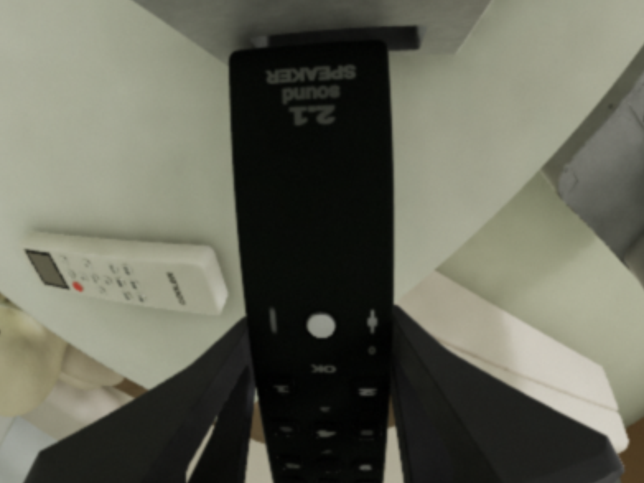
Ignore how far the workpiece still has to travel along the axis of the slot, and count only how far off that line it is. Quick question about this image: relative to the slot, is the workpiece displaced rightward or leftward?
It's displaced leftward.
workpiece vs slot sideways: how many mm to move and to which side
8.0 mm, right
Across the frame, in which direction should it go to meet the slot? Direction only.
right
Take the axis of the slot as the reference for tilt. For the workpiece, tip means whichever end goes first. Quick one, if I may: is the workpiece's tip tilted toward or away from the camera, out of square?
Toward
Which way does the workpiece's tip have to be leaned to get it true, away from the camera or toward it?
Away
